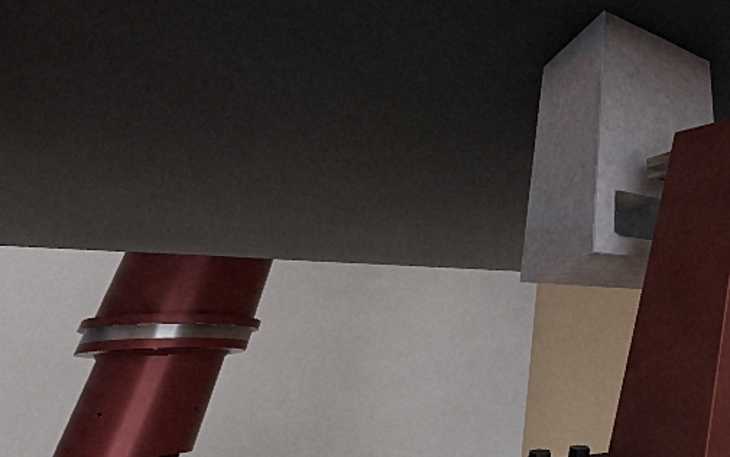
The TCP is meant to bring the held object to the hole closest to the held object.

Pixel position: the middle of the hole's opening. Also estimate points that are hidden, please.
(639, 216)
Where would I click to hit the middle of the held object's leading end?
(658, 172)
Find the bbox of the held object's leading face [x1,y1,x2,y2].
[644, 158, 671, 186]
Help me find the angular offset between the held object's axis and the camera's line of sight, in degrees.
44°
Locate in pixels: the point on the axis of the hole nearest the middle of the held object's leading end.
(649, 211)
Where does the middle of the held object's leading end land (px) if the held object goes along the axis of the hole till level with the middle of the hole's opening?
(648, 177)
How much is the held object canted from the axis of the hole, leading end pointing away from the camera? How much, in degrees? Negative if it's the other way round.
-1
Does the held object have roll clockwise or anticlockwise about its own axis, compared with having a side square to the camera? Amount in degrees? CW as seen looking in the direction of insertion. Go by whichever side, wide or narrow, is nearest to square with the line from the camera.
Clockwise, 22°
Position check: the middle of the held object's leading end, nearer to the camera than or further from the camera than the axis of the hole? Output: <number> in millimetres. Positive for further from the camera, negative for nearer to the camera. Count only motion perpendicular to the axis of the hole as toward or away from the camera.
8.6
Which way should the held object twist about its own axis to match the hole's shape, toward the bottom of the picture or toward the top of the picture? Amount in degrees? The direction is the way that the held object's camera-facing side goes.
Up, 2°
